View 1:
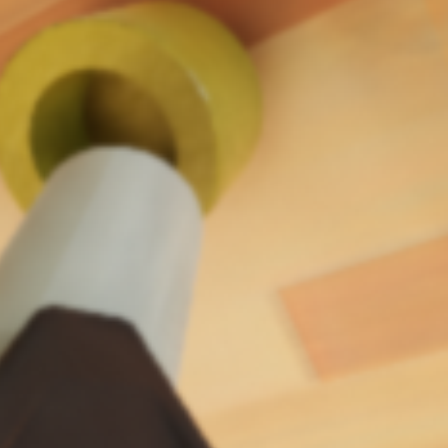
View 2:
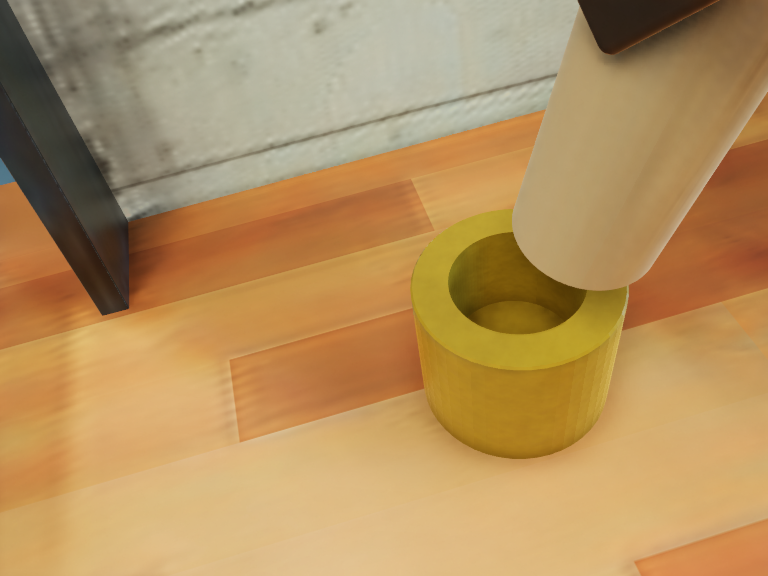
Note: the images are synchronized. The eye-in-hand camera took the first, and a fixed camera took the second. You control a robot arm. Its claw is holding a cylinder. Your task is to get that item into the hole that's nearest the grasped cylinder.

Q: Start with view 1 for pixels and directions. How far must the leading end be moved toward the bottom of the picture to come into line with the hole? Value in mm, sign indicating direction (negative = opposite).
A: -6.5

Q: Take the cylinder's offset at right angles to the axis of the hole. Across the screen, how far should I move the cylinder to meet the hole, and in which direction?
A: 13.2 mm to the left

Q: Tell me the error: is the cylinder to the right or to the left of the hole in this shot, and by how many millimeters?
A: To the right, 13.2 millimeters

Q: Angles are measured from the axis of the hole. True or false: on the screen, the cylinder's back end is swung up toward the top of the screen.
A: False

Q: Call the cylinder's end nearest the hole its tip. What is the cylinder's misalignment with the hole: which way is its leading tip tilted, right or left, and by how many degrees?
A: Left, 11 degrees

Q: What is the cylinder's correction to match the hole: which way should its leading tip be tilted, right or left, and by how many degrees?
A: Right, 11 degrees
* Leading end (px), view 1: (121, 224)
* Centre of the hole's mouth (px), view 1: (101, 149)
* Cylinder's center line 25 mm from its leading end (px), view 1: (92, 300)
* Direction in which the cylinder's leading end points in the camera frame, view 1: [0.06, -0.53, 0.85]
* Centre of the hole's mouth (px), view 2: (516, 279)
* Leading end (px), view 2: (584, 230)
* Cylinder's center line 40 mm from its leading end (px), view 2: (662, 65)
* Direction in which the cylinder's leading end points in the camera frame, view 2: [-0.05, 0.55, 0.84]
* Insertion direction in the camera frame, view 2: [0.12, 0.66, 0.74]
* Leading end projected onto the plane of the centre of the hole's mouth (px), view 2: (574, 305)
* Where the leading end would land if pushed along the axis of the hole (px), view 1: (163, 185)
